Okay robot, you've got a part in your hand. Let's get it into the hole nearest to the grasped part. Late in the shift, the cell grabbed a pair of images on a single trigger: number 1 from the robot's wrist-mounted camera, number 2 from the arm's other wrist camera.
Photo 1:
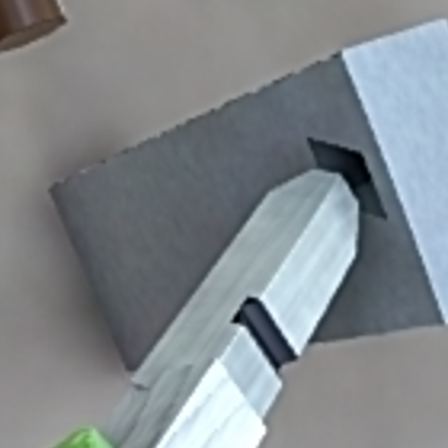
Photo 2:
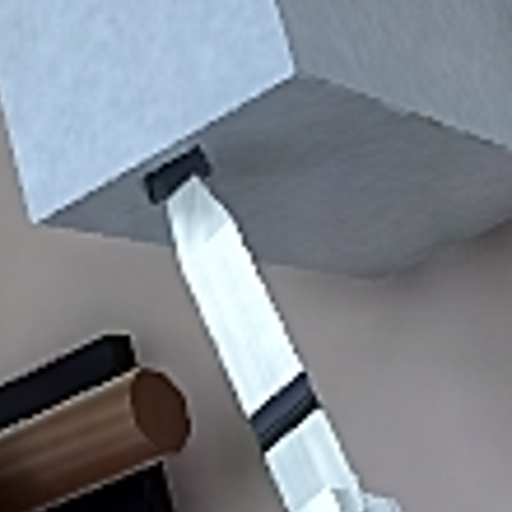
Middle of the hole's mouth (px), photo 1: [346, 177]
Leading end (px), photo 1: [336, 186]
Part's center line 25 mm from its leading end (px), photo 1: [283, 269]
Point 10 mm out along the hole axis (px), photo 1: [312, 194]
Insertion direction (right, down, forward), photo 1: [0.73, -0.42, 0.54]
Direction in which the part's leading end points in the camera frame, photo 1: [0.49, -0.63, 0.61]
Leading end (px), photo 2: [184, 197]
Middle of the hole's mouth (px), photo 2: [175, 176]
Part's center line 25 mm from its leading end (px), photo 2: [246, 332]
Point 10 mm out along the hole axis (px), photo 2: [192, 240]
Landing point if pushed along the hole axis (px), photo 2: [178, 175]
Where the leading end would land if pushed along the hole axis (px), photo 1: [347, 180]

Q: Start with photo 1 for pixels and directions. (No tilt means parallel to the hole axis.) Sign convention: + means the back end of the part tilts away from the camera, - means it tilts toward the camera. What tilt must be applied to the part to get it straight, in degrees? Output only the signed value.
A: +8

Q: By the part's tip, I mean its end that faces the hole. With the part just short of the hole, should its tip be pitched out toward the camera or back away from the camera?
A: Out toward the camera

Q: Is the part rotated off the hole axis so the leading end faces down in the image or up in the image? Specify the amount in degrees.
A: 17° up

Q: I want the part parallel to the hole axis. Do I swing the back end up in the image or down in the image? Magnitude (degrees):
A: 17° up

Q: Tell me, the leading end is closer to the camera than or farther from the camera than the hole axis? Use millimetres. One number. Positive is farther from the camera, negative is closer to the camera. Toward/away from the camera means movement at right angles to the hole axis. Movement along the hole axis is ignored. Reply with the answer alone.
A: 0.2
